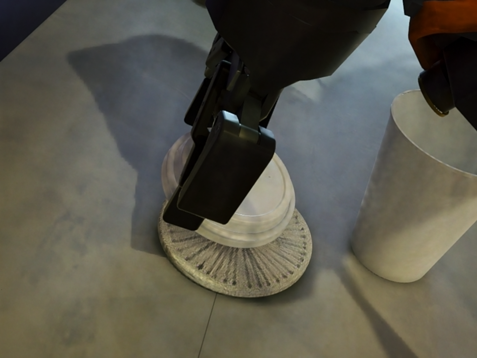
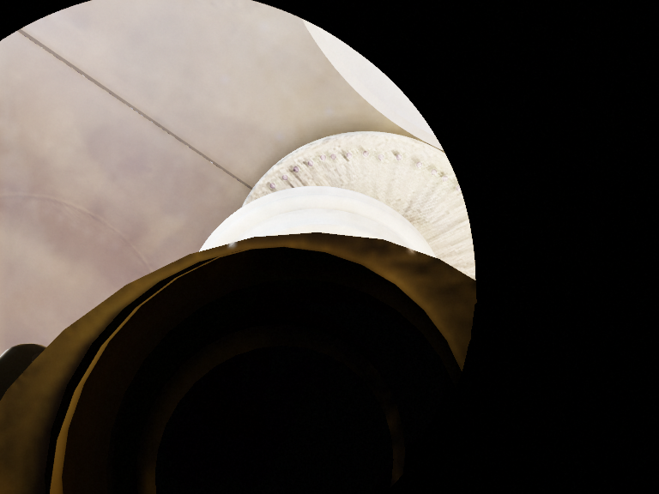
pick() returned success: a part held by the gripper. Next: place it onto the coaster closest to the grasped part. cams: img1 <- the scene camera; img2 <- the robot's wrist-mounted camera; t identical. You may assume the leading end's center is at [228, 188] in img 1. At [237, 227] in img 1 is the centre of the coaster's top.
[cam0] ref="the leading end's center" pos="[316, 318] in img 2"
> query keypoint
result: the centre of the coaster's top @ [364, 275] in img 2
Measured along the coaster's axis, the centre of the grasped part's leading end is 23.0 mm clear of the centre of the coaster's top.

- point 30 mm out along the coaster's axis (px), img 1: [248, 194]
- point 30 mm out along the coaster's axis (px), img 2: [357, 314]
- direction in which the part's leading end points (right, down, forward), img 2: [-0.05, -0.27, 0.96]
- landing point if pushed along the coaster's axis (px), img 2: [326, 288]
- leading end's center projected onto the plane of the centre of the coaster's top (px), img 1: [220, 212]
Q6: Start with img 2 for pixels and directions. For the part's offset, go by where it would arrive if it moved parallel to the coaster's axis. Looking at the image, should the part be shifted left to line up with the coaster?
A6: No
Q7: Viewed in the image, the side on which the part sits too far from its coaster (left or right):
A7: Left
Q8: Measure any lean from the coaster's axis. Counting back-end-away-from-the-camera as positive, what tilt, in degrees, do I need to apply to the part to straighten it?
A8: 8 degrees
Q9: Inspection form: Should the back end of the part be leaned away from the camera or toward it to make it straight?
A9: The back end should be leaned 8° away from the camera.
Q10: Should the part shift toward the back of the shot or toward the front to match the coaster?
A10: Toward the front
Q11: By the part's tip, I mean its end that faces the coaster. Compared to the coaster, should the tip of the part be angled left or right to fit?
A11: Right.
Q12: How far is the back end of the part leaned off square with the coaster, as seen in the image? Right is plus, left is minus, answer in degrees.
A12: 9°
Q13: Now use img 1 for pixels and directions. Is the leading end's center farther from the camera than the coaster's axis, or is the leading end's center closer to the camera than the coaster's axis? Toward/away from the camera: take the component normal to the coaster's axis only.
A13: farther
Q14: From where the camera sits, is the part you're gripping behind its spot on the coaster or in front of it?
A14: Behind
